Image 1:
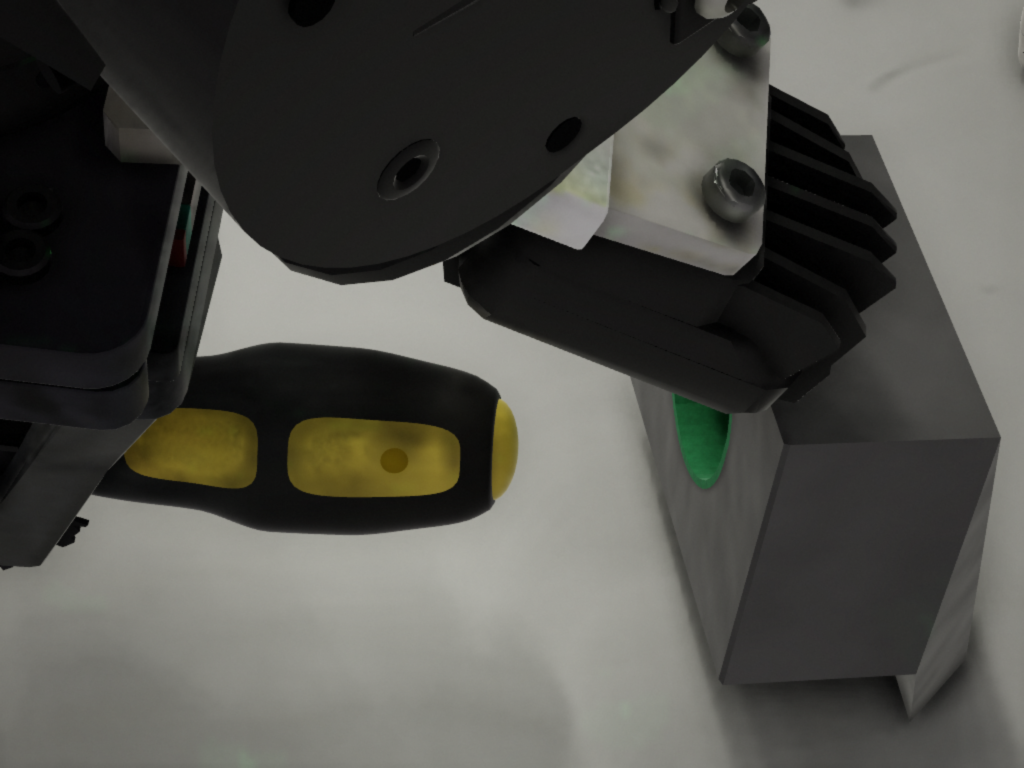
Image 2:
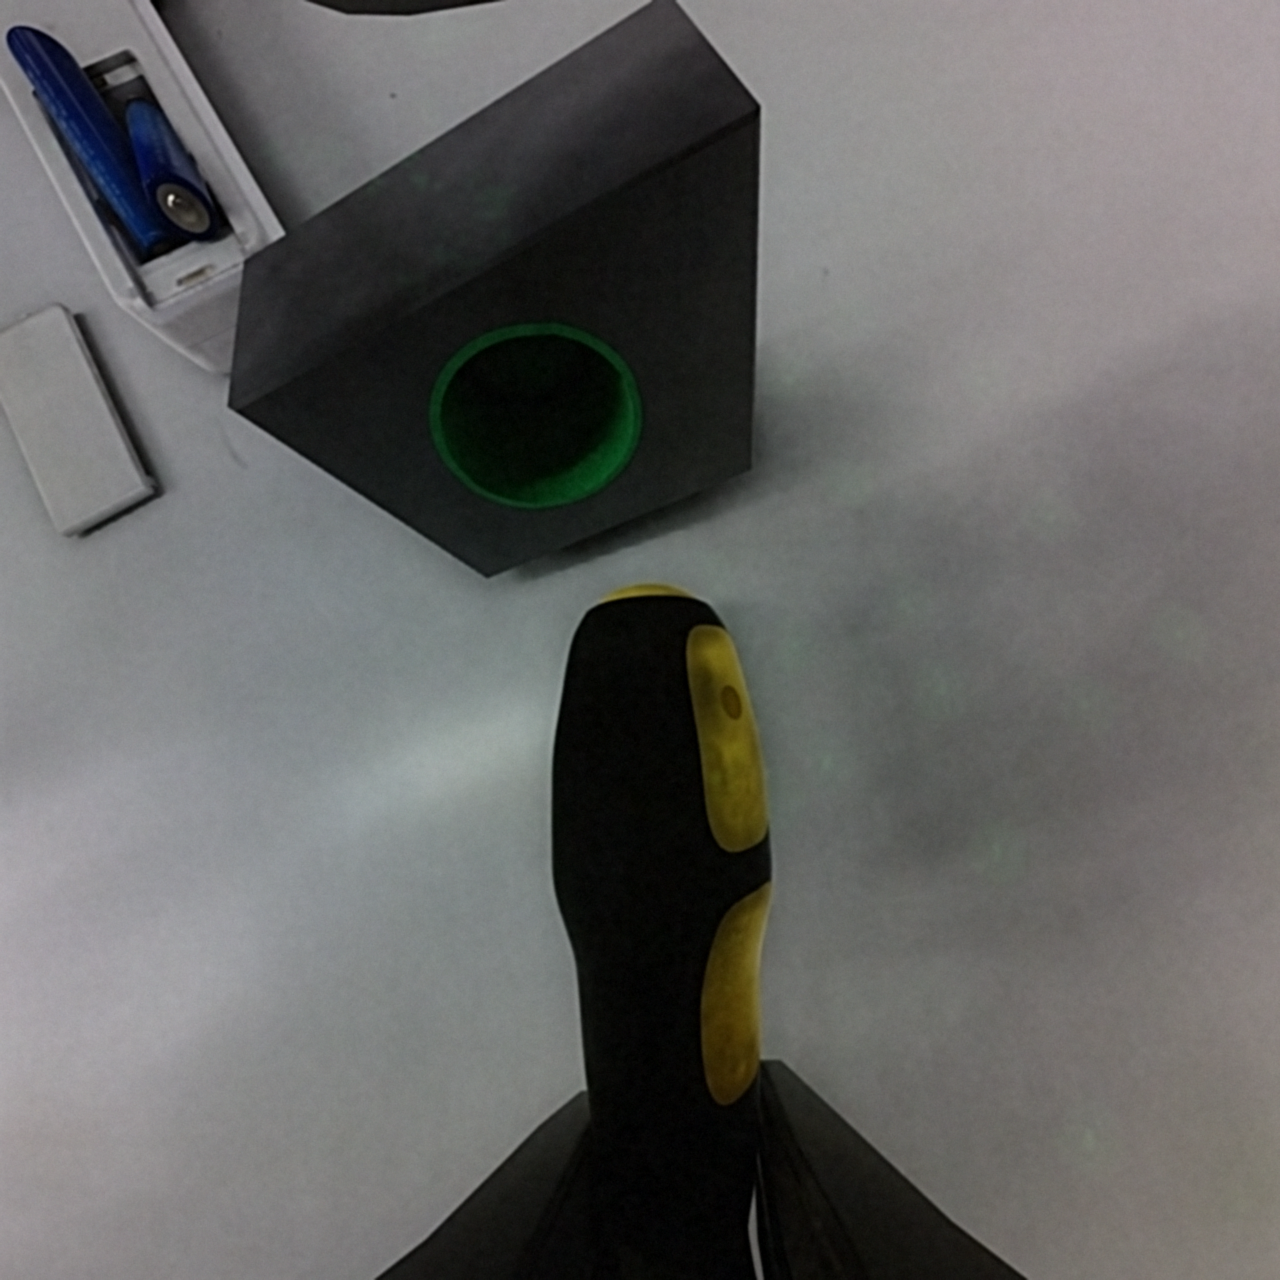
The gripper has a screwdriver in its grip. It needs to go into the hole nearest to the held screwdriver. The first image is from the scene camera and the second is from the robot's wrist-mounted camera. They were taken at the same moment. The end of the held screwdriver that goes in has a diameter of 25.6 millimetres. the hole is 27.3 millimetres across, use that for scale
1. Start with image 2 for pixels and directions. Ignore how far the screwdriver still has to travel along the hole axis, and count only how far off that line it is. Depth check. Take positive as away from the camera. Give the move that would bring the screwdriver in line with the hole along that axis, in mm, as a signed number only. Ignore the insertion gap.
-3.6
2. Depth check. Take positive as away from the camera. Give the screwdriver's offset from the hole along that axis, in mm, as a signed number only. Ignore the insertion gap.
+3.6
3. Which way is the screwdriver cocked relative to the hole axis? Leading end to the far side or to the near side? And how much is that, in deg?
11 degrees to the near side
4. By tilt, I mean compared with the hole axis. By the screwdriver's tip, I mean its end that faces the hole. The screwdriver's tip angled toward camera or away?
toward
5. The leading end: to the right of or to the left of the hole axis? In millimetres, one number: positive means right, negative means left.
8.0
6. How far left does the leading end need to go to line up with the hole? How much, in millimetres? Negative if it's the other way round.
8.0
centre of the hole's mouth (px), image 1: (700, 381)
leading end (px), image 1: (518, 450)
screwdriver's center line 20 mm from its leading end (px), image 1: (371, 442)
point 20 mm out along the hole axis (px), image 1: (559, 385)
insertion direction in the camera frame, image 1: [0.98, -0.03, 0.21]
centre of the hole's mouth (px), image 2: (544, 436)
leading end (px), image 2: (646, 588)
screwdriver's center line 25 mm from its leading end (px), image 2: (657, 783)
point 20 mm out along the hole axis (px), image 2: (572, 549)
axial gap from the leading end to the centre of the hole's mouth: 26.4 mm
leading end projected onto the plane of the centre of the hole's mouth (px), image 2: (600, 441)
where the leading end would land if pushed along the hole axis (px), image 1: (705, 443)
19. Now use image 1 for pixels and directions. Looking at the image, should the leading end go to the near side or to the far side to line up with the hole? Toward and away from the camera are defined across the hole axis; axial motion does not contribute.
far side
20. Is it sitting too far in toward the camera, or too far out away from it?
Too far in toward the camera
